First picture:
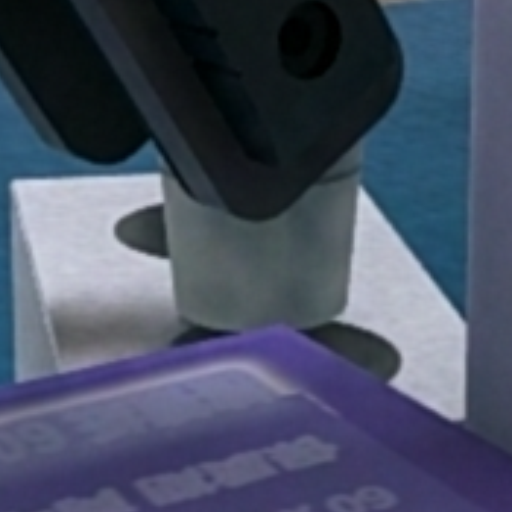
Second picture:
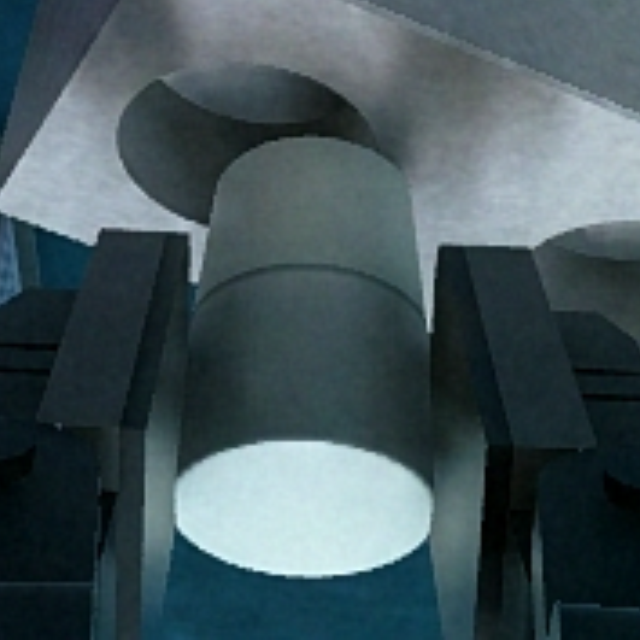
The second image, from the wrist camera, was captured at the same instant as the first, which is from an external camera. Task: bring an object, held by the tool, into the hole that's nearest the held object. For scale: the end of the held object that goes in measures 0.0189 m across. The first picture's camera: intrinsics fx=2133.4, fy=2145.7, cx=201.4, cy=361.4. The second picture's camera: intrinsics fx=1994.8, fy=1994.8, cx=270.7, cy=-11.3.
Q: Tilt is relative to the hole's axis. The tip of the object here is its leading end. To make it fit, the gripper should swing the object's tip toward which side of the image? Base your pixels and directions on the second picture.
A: Right
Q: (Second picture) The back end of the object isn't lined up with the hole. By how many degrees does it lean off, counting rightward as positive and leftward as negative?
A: +3°
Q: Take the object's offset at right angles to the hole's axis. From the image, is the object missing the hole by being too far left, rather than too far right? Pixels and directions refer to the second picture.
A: No
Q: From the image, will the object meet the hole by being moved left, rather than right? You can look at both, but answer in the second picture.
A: Yes
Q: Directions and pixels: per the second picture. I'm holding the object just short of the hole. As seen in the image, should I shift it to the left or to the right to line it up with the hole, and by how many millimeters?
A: To the left, 6 mm
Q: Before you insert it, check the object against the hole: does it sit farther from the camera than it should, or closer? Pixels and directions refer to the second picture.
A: Farther
